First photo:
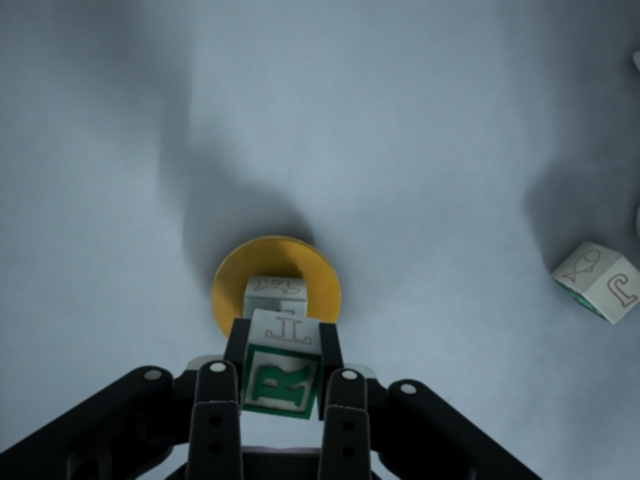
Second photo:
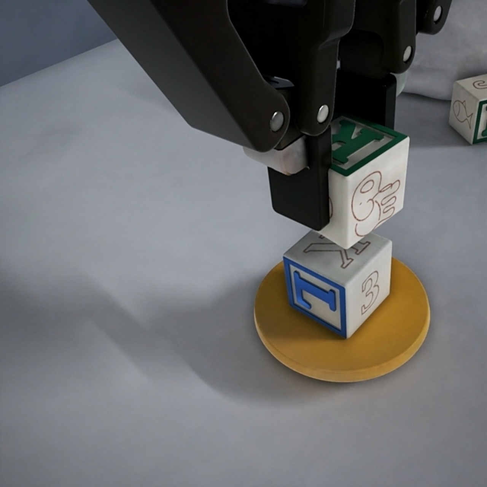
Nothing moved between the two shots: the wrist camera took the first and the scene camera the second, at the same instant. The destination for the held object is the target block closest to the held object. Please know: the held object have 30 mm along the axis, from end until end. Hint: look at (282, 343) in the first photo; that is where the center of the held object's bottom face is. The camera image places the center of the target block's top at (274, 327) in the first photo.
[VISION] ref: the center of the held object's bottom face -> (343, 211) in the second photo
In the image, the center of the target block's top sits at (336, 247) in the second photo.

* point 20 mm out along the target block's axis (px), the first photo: (272, 347)
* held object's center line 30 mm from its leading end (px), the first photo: (280, 383)
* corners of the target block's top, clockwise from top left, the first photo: (243, 295), (308, 299), (302, 357), (240, 353)
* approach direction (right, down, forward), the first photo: [-0.06, -0.25, 0.97]
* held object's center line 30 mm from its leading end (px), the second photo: (343, 140)
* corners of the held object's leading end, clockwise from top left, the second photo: (285, 213), (341, 177), (404, 209), (346, 252)
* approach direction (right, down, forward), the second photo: [0.15, 0.74, 0.65]
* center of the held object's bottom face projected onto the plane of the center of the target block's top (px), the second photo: (344, 241)
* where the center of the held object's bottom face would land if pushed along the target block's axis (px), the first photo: (283, 328)
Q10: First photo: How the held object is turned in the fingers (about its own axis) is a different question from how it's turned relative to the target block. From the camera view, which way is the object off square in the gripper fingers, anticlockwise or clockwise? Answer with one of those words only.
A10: clockwise
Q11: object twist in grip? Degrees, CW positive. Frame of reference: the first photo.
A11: +7°
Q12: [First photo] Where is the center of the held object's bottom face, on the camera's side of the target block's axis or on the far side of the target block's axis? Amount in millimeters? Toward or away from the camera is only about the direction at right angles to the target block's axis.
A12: 0 mm
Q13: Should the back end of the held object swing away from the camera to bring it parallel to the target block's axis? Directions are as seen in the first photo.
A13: no
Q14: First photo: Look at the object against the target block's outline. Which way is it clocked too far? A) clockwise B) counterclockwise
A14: A
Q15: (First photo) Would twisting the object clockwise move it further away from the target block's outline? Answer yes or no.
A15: Yes
